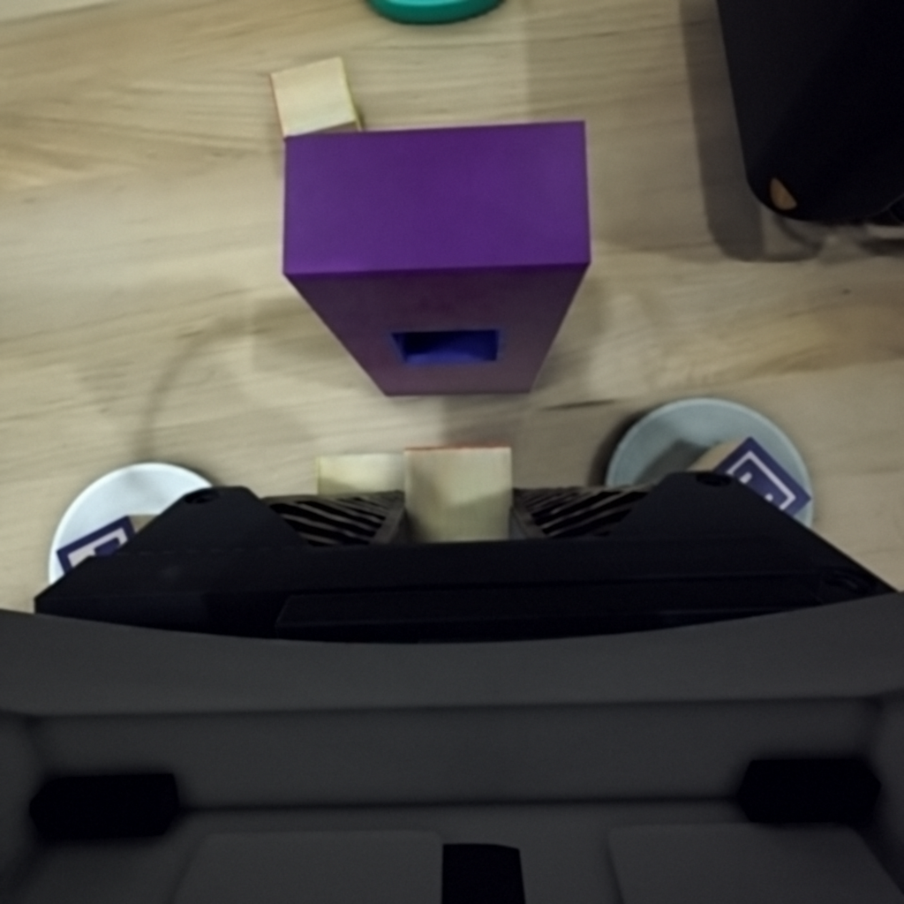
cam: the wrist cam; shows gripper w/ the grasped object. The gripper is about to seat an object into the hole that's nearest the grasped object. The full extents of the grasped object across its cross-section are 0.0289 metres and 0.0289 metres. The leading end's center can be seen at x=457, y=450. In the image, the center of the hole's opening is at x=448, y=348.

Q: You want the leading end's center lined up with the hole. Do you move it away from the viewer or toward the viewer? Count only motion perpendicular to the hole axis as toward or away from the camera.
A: toward
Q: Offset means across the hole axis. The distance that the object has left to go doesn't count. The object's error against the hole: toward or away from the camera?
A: Away
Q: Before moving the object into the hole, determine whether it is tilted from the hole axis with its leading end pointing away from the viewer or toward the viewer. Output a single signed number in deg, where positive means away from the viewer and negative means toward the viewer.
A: -1
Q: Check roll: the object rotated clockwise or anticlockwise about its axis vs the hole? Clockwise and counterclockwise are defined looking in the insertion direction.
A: clockwise
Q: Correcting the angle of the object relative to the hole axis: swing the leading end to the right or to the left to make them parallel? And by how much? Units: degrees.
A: right, 1°
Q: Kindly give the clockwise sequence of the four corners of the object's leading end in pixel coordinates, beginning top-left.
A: x=404, y=447, x=510, y=444, x=501, y=453, x=413, y=455
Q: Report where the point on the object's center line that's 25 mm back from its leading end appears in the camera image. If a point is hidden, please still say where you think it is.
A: x=459, y=534
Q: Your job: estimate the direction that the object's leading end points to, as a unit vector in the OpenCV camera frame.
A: [-0.03, -1.00, 0.09]
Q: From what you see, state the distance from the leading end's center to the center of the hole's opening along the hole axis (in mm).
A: 30.7 mm
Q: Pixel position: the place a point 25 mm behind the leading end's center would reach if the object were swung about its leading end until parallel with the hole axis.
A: x=458, y=535
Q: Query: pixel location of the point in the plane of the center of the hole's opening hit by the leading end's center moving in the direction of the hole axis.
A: x=455, y=351
